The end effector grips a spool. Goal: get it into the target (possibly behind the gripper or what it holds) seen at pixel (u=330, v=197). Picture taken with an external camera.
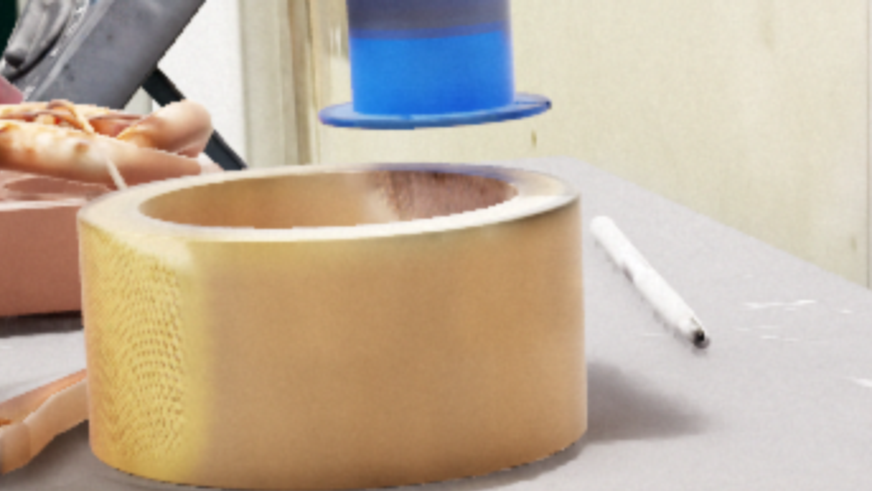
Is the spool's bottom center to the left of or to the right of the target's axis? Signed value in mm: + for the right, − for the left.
23
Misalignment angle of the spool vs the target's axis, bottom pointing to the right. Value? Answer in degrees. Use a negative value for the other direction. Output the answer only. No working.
1
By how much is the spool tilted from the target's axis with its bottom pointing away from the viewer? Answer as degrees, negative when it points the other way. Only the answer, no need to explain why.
0
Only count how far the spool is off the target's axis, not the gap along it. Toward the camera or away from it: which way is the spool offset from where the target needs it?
Away
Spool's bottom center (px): (434, 114)
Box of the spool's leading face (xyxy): [318, 99, 551, 130]
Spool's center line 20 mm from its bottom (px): (430, 21)
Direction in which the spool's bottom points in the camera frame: [0.06, 0.98, 0.21]
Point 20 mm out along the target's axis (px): (325, 100)
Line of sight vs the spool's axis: 83°
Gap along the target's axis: 12 mm
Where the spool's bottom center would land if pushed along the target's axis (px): (436, 170)
